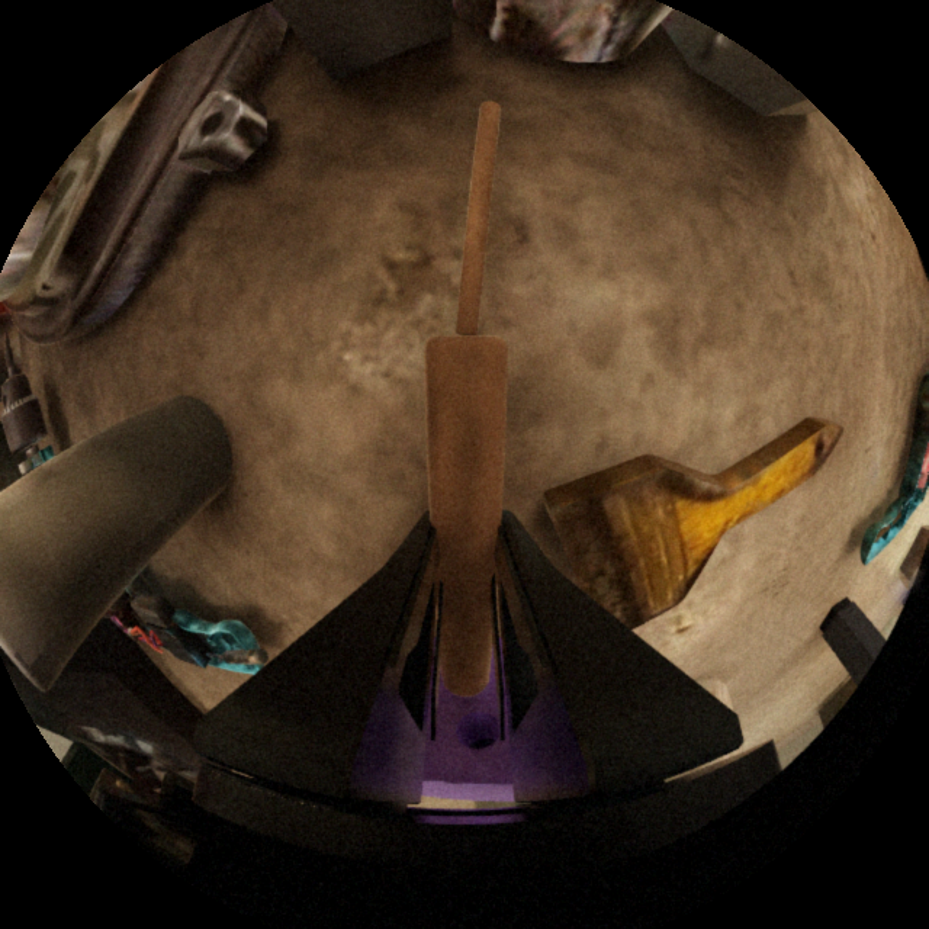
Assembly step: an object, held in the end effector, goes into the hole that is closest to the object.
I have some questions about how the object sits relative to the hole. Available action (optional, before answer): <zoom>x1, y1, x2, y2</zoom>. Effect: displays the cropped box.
<zoom>350, 540, 610, 800</zoom>
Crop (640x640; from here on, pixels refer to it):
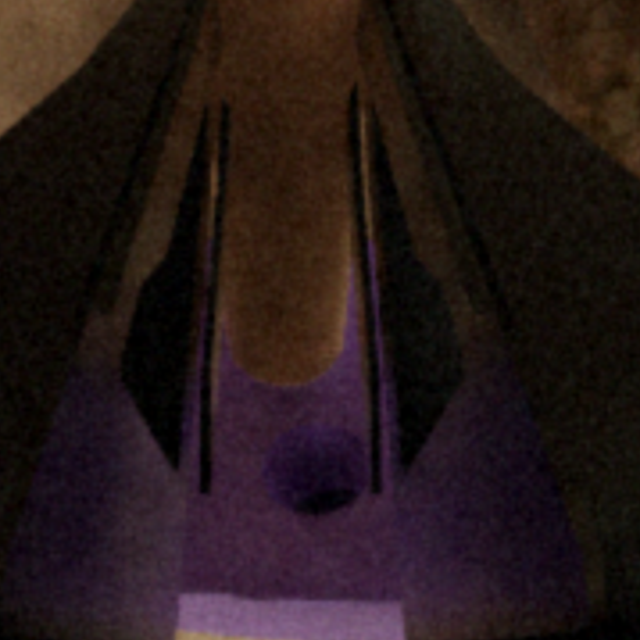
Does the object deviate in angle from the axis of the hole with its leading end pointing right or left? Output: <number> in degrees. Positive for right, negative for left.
-8
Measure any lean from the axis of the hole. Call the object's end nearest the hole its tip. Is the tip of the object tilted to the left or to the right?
The tip is tilted to the left.
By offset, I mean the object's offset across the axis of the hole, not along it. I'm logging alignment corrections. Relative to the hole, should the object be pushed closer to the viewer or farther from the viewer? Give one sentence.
It should be pushed closer to the viewer.
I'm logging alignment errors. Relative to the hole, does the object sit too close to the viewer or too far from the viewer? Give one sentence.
It sits too far from the viewer.
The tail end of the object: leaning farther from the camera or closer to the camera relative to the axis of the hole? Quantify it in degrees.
1° farther
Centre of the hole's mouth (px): [315, 467]
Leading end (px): [284, 345]
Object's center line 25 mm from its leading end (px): [286, 254]
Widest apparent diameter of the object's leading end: 111 px
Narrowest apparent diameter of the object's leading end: 87 px
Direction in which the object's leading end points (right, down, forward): [-0.01, 0.93, 0.37]
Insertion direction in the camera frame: [0.12, 0.90, 0.41]
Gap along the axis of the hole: 31.1 mm
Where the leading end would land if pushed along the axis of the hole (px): [304, 420]
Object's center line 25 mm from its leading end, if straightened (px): [262, 261]
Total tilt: 8°
